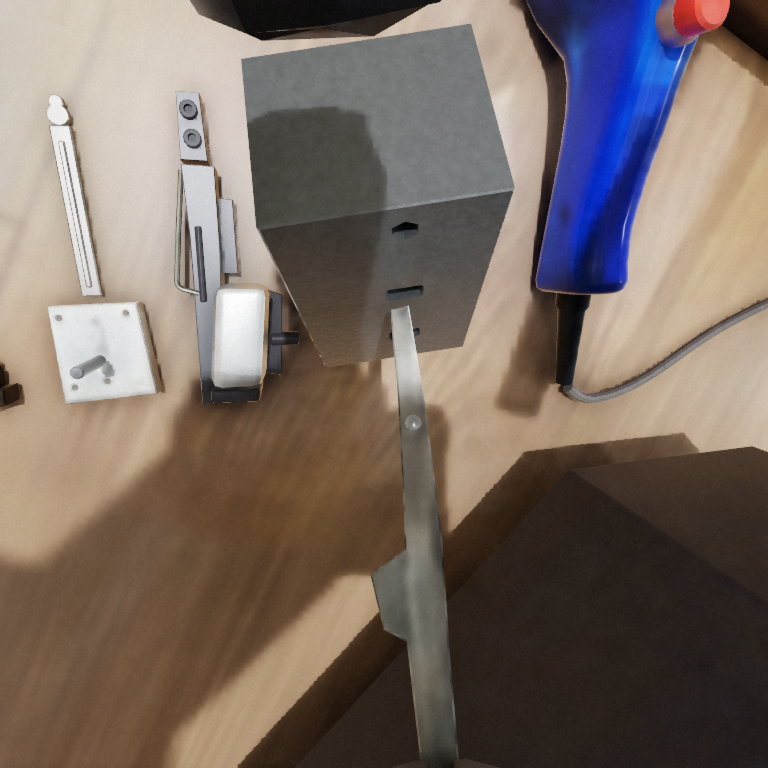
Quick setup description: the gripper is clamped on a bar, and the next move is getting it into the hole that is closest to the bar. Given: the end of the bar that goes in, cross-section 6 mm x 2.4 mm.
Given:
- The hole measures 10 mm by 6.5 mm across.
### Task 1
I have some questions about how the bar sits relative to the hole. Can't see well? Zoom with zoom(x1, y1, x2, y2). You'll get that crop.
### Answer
zoom(330, 270, 470, 410)
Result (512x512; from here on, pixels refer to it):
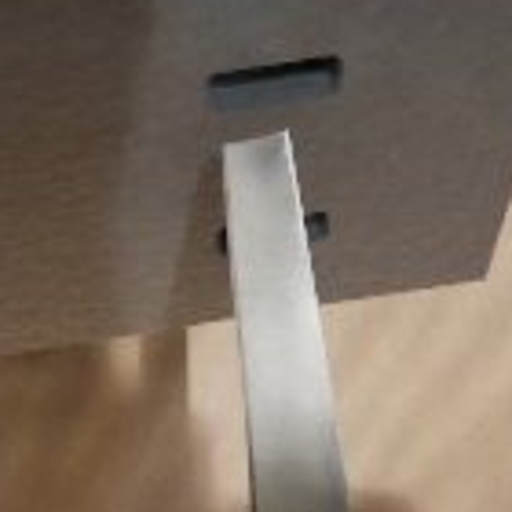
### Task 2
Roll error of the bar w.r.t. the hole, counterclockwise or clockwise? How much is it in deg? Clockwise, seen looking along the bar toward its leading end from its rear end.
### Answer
2° counterclockwise
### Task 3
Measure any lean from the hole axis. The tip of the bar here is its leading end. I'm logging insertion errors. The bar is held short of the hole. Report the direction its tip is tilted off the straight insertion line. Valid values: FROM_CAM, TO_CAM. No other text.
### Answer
FROM_CAM
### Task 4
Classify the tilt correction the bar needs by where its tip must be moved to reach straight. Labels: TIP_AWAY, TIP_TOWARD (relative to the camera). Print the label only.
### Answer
TIP_TOWARD
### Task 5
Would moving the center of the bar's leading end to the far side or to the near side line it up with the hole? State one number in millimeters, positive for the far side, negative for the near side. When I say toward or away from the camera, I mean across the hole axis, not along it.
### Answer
-0.2
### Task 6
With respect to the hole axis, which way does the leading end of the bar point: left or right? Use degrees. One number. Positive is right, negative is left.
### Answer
4
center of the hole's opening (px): (273, 85)
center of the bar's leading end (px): (255, 139)
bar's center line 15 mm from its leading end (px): (273, 325)
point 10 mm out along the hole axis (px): (296, 211)
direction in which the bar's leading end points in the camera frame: [-0.07, -0.91, 0.40]
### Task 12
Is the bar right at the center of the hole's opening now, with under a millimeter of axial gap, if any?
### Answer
no
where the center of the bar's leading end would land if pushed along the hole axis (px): (246, 91)
